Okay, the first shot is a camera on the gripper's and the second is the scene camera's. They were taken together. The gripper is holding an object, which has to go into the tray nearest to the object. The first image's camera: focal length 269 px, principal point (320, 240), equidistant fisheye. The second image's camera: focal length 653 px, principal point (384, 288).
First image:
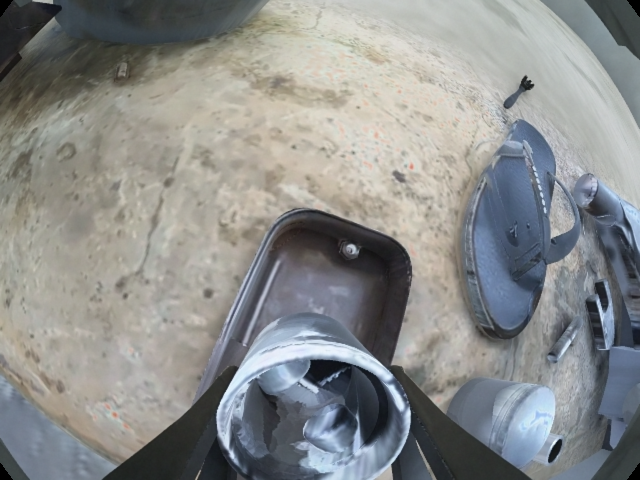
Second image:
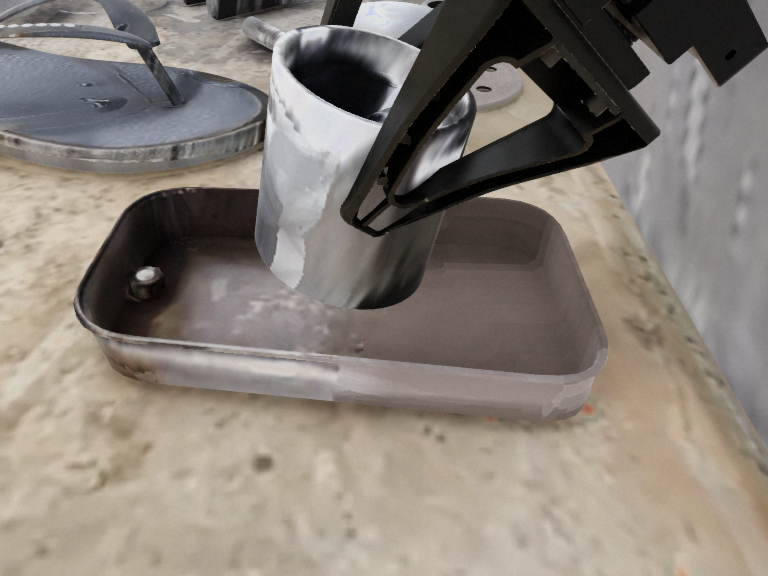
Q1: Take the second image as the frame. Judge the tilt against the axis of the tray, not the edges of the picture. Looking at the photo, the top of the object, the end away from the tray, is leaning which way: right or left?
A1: right

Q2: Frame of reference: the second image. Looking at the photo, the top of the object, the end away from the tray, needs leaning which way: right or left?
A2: left

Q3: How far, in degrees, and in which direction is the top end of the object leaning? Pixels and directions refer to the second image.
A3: 13° to the right

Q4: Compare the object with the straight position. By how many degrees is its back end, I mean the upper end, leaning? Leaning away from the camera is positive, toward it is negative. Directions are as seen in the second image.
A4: -6°

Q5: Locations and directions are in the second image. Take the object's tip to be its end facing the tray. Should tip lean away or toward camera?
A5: toward
